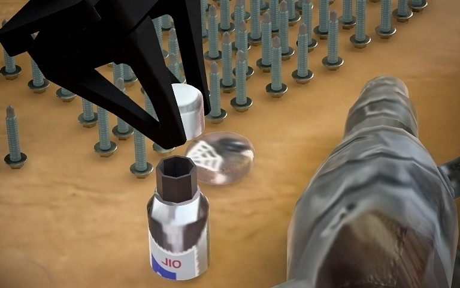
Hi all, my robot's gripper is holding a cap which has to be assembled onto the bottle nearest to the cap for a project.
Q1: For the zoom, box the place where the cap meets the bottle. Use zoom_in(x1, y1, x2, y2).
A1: zoom_in(100, 60, 250, 210)
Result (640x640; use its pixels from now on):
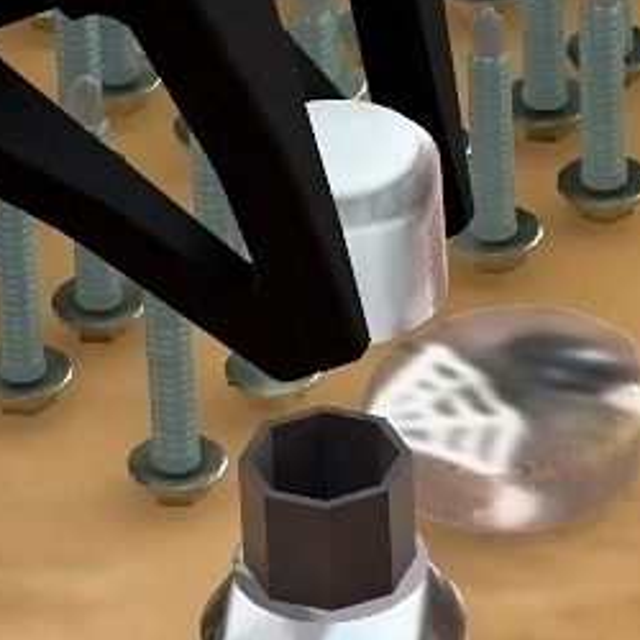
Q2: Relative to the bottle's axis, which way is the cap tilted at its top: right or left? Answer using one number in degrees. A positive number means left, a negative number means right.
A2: 0
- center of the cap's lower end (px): [339, 286]
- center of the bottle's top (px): [325, 456]
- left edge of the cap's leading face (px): [229, 291]
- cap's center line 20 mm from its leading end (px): [333, 153]
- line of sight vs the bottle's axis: 54°
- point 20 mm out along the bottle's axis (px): [318, 326]
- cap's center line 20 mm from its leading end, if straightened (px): [332, 152]
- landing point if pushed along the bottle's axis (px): [347, 457]
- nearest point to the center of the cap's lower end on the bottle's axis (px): [316, 285]
